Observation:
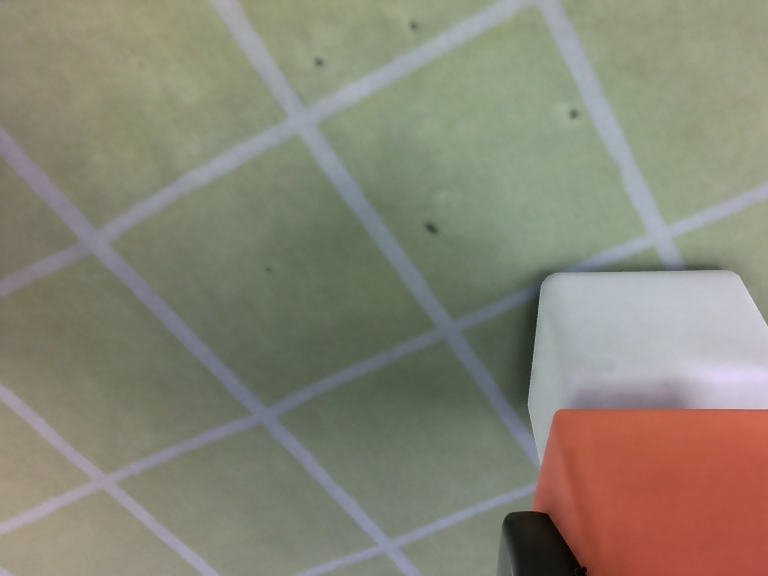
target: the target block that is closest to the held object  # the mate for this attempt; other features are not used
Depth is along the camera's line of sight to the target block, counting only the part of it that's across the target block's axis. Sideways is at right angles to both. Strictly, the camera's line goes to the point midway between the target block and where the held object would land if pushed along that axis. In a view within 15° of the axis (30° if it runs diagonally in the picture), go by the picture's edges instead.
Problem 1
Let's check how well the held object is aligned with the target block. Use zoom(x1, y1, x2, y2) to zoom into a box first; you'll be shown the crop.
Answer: zoom(338, 146, 768, 576)
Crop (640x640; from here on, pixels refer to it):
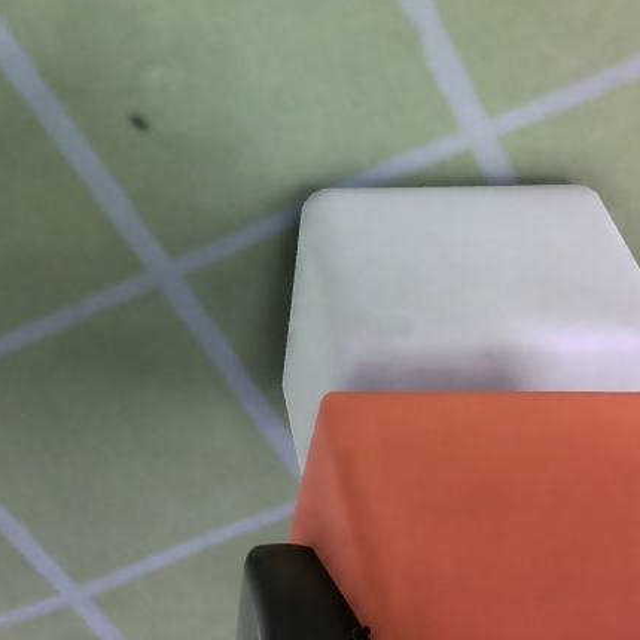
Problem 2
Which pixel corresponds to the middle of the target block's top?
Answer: (490, 455)
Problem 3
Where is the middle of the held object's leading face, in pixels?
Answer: (476, 510)
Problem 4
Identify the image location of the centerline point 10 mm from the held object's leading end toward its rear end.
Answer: (506, 604)
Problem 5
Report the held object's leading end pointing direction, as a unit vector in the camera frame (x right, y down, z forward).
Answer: [-0.03, -0.66, 0.75]
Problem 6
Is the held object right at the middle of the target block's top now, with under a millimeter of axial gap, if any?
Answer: no
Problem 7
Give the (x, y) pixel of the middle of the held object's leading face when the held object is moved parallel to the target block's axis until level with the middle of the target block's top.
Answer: (444, 413)
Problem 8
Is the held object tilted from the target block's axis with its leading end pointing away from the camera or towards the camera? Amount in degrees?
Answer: towards, 4°
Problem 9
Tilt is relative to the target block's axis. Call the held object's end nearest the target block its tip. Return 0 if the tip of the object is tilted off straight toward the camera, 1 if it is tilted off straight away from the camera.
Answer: 0
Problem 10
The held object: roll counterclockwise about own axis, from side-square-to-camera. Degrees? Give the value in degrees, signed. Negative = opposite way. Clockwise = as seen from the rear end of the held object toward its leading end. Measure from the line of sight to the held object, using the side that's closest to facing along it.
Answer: -23
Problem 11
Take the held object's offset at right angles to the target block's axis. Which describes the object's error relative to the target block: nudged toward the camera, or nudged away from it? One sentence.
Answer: It's nudged toward the camera.
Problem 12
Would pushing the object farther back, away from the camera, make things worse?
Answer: No
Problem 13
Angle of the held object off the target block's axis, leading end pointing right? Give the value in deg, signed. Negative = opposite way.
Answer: 1
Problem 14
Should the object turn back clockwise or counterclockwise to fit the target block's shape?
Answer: counterclockwise
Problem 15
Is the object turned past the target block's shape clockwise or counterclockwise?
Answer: clockwise
